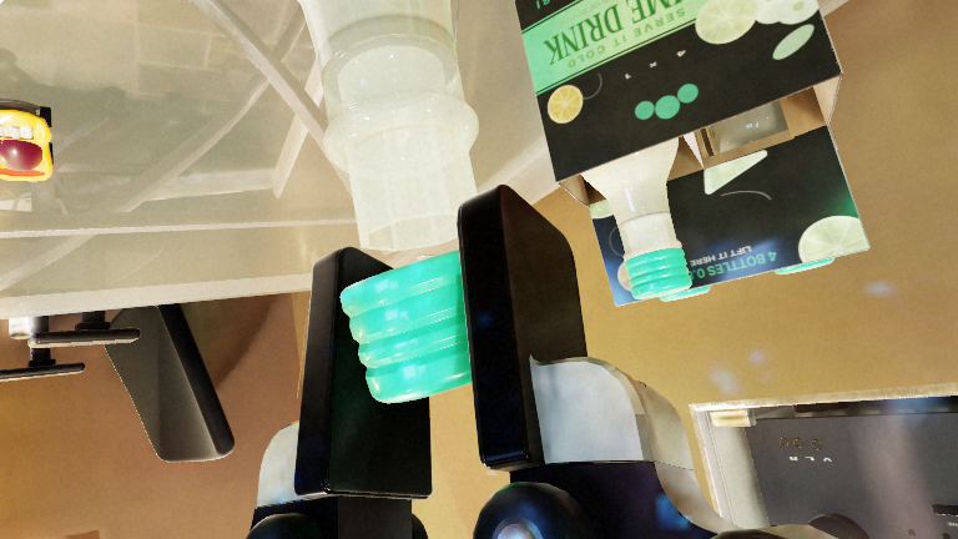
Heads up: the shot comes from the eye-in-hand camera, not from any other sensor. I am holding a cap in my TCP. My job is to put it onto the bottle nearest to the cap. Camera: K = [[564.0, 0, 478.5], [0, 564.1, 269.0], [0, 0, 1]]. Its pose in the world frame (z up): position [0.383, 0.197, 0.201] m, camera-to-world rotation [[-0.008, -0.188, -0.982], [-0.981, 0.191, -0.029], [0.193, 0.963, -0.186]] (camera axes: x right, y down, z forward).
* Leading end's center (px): (420, 265)
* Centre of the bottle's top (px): (420, 233)
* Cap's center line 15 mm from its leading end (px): (450, 359)
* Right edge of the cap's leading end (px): (500, 240)
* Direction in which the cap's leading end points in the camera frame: [-0.31, -0.95, 0.02]
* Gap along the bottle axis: 5.8 mm
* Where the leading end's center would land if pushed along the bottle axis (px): (414, 230)
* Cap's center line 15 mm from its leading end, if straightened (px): (438, 363)
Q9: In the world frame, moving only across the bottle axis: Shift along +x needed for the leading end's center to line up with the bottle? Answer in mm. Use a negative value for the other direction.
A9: -2.3
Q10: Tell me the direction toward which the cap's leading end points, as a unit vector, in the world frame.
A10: [0.16, 0.12, -0.98]
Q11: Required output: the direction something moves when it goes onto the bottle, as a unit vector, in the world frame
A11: [0.00, 0.00, -1.00]
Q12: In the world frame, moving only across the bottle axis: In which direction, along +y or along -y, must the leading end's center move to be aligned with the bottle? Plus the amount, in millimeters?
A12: -y, 0.7 mm
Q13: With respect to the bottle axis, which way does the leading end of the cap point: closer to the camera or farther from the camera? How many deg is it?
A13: Closer, 8.7°
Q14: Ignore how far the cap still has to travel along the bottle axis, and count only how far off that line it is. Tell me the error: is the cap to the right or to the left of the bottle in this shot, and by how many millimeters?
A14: To the left, 0.8 millimeters
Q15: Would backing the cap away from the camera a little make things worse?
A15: No
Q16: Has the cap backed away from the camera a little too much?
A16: No
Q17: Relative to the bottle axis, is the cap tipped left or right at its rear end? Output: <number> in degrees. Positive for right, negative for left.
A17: 7.4
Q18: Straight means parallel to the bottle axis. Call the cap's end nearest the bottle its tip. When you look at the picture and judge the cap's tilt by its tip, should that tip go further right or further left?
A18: The tip should go further right.
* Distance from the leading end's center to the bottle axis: 2.4 mm
